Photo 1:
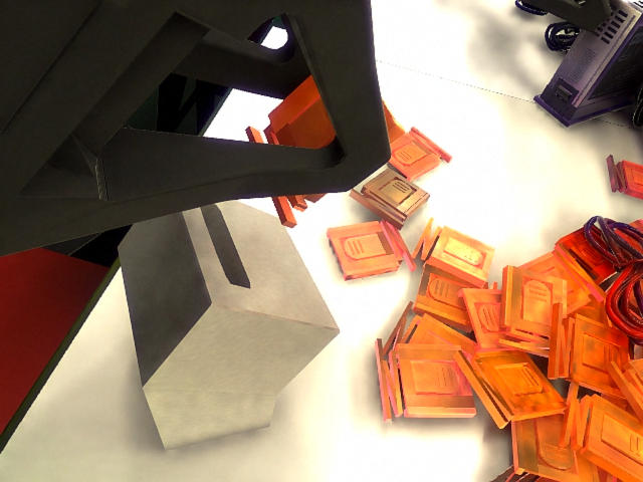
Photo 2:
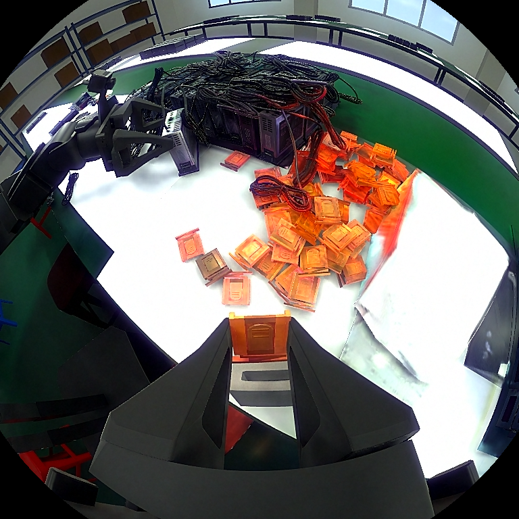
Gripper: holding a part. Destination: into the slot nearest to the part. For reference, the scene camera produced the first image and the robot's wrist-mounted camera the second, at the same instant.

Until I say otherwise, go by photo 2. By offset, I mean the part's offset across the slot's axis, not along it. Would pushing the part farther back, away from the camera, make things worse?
No

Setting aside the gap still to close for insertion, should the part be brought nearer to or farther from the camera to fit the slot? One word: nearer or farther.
farther

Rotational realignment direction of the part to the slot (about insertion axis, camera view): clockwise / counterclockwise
clockwise

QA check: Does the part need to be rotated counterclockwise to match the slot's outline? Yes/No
No

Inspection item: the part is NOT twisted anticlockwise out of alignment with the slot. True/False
False

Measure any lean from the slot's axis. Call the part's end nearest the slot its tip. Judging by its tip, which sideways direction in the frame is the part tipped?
Left
